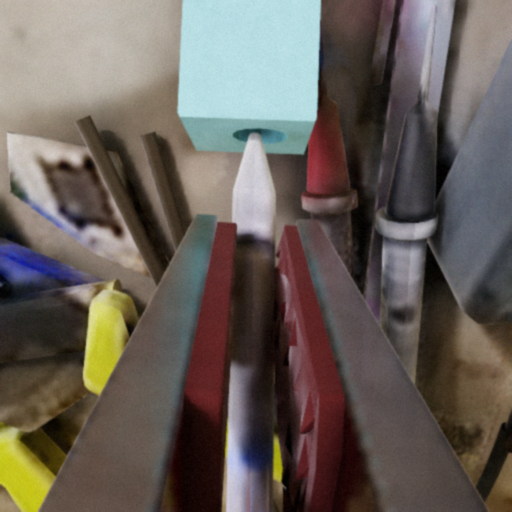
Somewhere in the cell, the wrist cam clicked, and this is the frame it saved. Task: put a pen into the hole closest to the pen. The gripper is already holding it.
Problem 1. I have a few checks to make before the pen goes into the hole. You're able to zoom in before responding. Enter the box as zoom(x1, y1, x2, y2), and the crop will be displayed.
zoom(150, 80, 370, 300)
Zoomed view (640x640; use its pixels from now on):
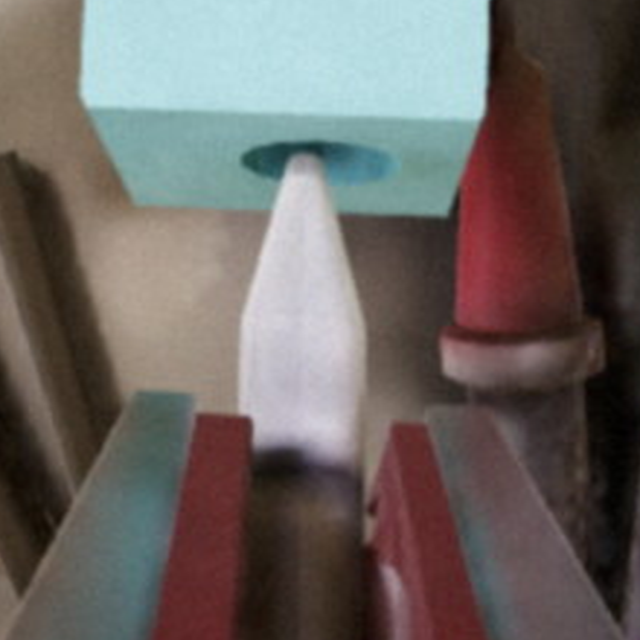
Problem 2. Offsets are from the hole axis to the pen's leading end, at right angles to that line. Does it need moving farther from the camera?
Yes.
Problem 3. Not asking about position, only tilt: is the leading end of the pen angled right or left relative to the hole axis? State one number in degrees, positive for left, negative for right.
1.3
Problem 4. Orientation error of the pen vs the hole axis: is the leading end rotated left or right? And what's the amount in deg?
Left, 1.3°
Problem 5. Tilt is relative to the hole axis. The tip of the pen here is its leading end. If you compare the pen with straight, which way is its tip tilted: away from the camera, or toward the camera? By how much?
Away from the camera, 4.8 degrees
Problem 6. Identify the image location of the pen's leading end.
[305, 155]
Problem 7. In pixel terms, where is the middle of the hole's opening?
[320, 164]
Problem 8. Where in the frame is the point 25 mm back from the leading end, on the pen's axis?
[299, 578]
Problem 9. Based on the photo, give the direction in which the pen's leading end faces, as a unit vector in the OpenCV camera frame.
[0.02, -0.99, 0.13]
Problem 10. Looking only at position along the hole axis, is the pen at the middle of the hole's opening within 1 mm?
Yes
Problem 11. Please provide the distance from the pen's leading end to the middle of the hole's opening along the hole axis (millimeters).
0 mm
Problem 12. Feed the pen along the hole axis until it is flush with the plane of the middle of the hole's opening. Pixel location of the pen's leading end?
[306, 149]
